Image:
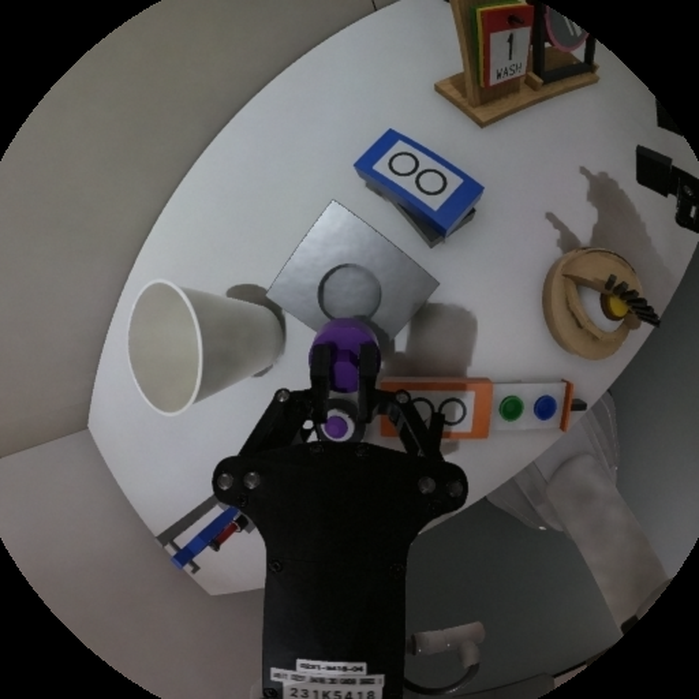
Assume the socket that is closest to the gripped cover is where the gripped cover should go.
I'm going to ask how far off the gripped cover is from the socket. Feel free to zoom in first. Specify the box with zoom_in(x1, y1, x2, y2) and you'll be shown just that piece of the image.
zoom_in(260, 200, 480, 420)
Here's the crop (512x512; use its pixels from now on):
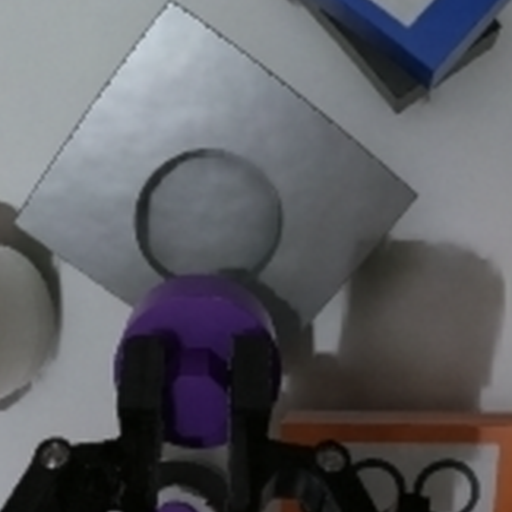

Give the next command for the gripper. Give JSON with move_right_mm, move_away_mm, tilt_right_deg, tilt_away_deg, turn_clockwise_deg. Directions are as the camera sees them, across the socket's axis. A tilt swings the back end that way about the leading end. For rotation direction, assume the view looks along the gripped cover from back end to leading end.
{"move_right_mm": -0.3, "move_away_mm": -26.2, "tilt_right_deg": 0, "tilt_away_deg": 1, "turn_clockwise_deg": 0}
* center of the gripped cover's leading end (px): (199, 346)
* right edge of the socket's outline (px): (282, 229)
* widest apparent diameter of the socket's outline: 149 px
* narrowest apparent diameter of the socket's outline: 144 px
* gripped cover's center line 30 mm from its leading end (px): (195, 401)
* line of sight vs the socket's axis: 11 degrees
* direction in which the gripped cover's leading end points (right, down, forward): [0.01, -0.38, 0.93]
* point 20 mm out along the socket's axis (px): (206, 238)

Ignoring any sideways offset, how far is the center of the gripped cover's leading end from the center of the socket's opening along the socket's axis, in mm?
Hard to tell when looking along the axis: roughly 23 to 42 mm. A side view would help.
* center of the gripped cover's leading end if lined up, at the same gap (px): (206, 244)
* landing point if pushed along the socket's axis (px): (202, 311)
